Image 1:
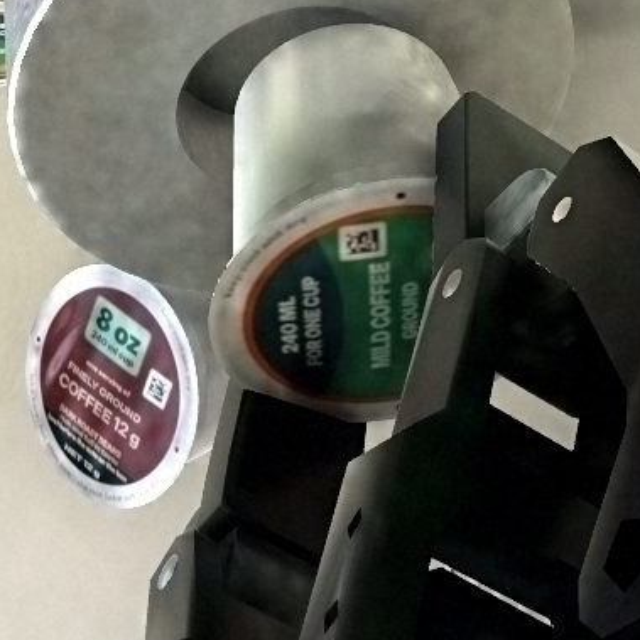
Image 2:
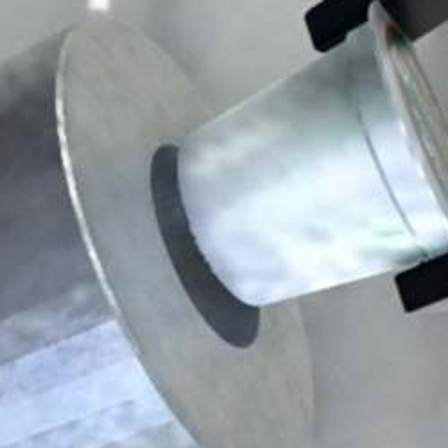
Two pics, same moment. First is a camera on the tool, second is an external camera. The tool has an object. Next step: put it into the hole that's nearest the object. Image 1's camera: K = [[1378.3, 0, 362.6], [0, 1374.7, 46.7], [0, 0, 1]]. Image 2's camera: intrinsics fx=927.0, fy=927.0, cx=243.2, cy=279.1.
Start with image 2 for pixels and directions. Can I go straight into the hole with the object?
No. Tilt the object's rear end 3.5 degrees farther from the camera, pivoting on its leading end. Move the object 3.1 mm down in the image and 5.8 mm closer to the camera. Then push it straight in.
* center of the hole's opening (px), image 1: (302, 106)
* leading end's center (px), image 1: (343, 104)
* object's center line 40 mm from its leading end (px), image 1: (384, 286)
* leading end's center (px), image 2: (220, 222)
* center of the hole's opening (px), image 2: (209, 245)
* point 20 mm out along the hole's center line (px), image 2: (303, 205)
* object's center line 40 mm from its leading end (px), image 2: (410, 141)
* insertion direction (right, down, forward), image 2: [-0.88, 0.35, 0.32]
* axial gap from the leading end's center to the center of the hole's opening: 2.0 mm
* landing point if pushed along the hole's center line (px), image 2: (211, 226)
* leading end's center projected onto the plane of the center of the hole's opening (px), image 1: (340, 96)
